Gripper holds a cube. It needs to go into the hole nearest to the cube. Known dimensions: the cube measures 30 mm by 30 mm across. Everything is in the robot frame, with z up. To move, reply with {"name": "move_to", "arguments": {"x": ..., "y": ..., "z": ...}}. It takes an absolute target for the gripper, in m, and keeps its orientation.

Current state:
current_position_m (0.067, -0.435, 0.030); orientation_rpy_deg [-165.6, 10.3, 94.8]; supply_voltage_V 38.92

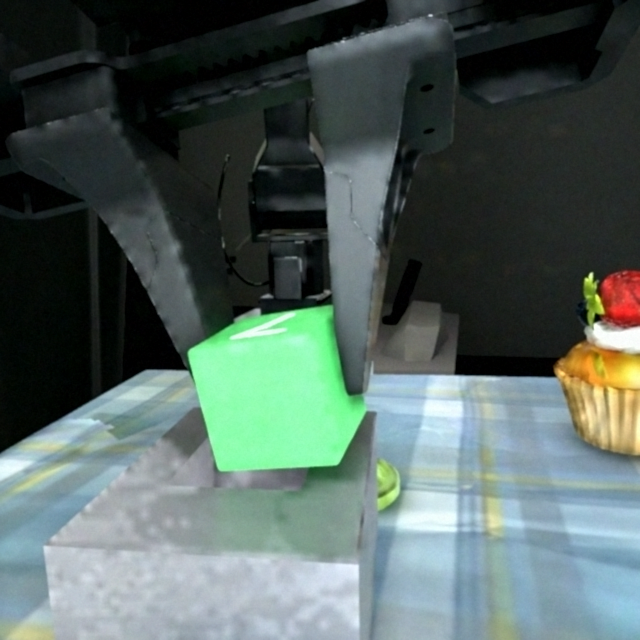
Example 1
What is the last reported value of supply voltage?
38.92 V
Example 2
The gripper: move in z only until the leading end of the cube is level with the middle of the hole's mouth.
{"name": "move_to", "arguments": {"x": 0.067, "y": -0.435, "z": 0.024}}
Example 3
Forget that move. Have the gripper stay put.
{"name": "move_to", "arguments": {"x": 0.067, "y": -0.435, "z": 0.030}}
